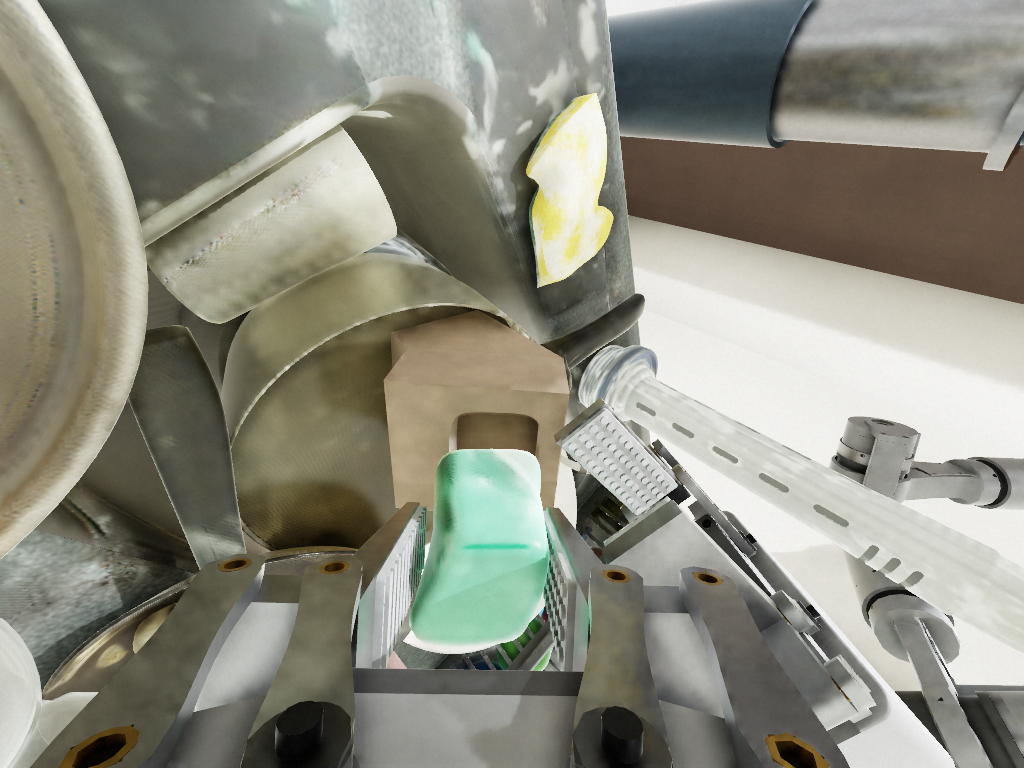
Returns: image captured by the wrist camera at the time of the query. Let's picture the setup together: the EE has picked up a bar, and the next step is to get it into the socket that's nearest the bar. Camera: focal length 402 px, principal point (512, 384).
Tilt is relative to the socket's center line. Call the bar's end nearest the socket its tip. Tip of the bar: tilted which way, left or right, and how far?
3° to the left
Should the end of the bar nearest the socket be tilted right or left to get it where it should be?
right
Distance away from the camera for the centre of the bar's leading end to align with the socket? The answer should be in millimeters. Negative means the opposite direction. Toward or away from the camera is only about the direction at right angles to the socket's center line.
2
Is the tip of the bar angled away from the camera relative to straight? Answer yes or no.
yes
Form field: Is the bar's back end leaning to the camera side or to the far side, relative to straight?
The back end leans 4° to the camera side.
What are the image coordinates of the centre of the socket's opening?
(493, 457)
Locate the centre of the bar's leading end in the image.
(486, 499)
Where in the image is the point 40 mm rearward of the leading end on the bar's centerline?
(480, 588)
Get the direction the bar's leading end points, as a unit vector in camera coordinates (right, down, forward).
[-0.01, -0.39, 0.92]
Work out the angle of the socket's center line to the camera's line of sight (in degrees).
37°
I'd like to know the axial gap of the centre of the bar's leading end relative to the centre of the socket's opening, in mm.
29 mm
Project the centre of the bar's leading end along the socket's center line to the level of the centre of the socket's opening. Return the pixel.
(493, 454)
